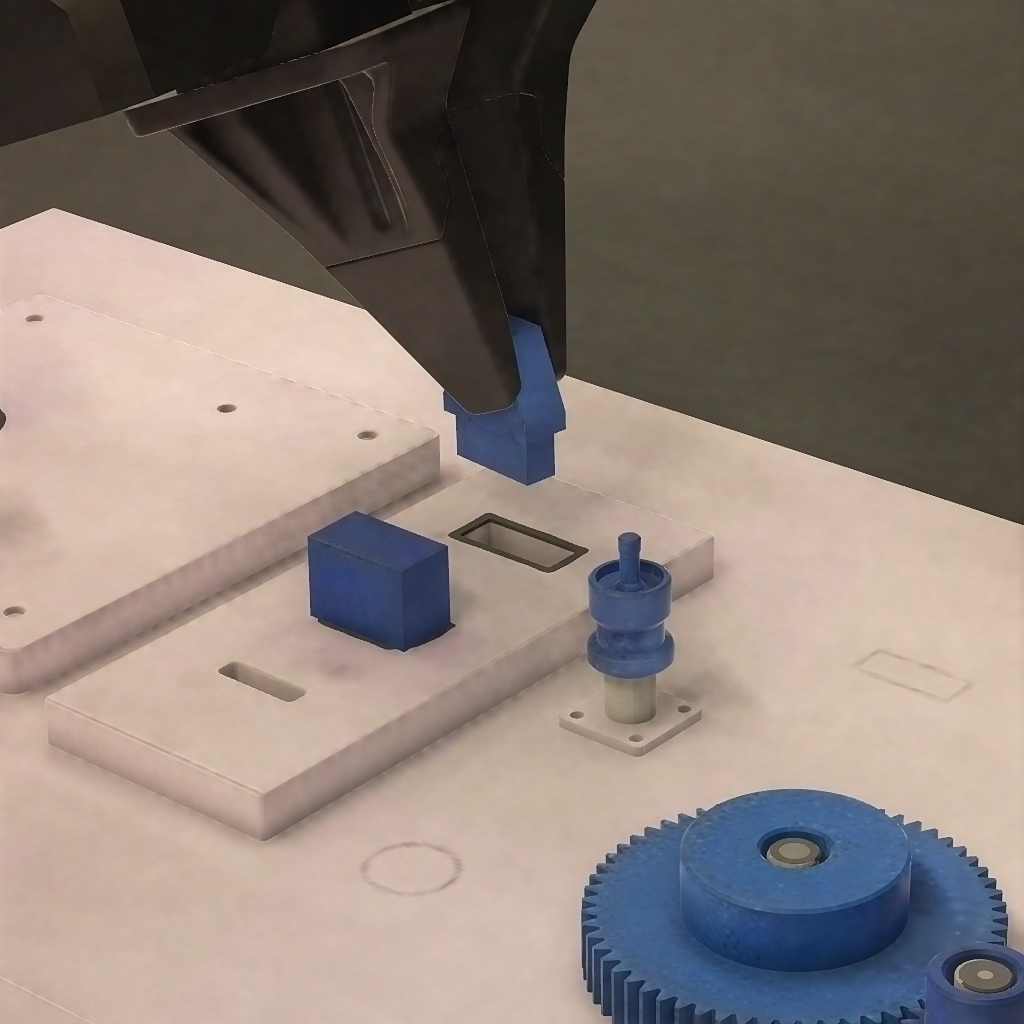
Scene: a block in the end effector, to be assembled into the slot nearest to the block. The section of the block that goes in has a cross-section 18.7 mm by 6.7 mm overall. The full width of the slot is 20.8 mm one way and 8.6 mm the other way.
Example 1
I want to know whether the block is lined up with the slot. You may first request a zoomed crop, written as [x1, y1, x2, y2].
[410, 330, 670, 590]
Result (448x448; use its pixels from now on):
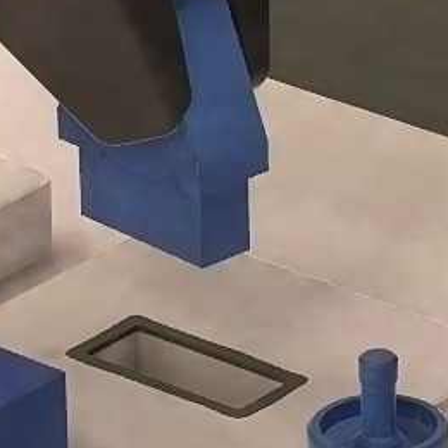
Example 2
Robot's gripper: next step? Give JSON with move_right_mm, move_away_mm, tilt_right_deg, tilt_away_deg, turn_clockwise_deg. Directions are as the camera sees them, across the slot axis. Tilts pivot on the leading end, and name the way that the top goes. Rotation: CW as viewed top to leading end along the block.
{"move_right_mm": 2.1, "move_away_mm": -2.0, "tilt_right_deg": 0, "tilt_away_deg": -1, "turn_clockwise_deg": -8}
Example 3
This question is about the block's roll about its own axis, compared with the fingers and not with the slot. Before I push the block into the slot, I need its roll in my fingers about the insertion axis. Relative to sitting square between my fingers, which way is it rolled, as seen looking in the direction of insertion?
Clockwise
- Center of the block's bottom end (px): [165, 232]
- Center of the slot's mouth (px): [187, 366]
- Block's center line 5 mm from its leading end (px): [163, 187]
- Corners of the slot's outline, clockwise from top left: [83, 352], [137, 323], [292, 380], [239, 410]
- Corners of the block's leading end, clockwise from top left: [80, 214], [128, 195], [250, 250], [202, 269]
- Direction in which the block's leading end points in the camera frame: [0.02, 0.90, 0.43]
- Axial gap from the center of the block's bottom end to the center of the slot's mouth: 14.3 mm
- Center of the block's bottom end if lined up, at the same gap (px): [185, 240]
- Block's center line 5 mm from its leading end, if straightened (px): [164, 187]
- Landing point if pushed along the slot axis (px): [167, 358]
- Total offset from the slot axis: 2.9 mm
